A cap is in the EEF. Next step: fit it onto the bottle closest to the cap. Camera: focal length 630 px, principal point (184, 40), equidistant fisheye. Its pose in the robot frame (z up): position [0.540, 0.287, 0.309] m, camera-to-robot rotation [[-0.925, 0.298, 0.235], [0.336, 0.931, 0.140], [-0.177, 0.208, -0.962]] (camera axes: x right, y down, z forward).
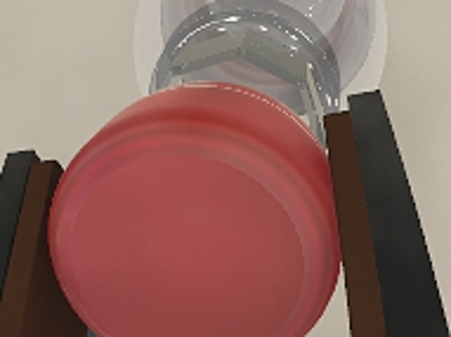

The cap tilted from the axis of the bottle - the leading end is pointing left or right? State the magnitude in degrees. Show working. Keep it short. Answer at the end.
Leading end at (211, 202)
10 mm back along its center line: (197, 234)
If it were straight, that would be at (199, 241)
The difference has a component of 3.5 px left
At about 8.89 px/mm, that's 3.5 / 8.89 = 0.4 mm
Its rear end leans asin(0.4 / 10) = 2° that way, so its leading end points right
So: 2° right
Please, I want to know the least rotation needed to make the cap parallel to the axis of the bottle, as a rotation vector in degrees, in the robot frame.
[-5, 1, 0]
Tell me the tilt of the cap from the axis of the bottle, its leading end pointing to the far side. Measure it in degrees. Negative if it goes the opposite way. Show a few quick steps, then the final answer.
Leading end at (211, 202)
10 mm back along its center line: (197, 234)
If it were straight, that would be at (199, 241)
The difference has a component of 6.2 px to the near side
At about 7.49 px/mm, that's 6.2 / 7.49 = 0.8 mm
Its rear end leans asin(0.8 / 10) = 5° that way, so its leading end points to the far side
So: 5
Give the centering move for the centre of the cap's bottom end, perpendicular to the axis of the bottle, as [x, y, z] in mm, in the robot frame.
[-2.7, -3.2, 0.0]
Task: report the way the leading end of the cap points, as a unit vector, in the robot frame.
[0.01, 0.09, -1.00]
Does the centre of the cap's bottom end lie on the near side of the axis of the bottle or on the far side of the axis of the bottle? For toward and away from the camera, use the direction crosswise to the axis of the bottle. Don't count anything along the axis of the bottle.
Far side
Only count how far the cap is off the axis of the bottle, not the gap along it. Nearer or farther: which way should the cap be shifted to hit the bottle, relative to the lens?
Nearer
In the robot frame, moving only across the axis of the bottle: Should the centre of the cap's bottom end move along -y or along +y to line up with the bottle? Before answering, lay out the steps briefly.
Move right ≈ 0.4 mm, along [-0.83, 0.56, 0.00]
Move to the far side ≈ -4.1 mm, along [0.56, 0.83, 0.00]
y: 0.4 × 0.56 + -4.1 × 0.83 = -3.2 mm
So: -y
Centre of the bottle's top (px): (233, 139)
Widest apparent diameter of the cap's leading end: 247 px
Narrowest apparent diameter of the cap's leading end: 225 px
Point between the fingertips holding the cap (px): (199, 174)
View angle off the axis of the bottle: 22°
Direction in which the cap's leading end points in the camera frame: [0.19, -0.12, 0.97]
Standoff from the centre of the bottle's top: 12.5 mm
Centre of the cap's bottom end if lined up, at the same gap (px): (223, 175)
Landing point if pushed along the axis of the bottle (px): (223, 163)
